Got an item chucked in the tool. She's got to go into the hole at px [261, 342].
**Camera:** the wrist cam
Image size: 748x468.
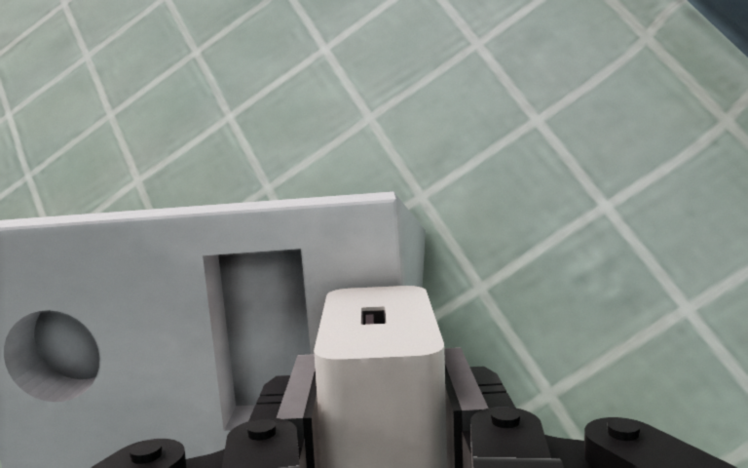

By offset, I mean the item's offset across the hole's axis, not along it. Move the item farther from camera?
No
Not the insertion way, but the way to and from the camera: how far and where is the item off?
1.3 mm too far from the camera
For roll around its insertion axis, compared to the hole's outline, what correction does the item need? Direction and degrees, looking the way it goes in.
Counterclockwise 2°
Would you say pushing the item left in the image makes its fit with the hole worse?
No
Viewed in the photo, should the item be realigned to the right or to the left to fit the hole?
Left
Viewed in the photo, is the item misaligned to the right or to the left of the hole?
Right
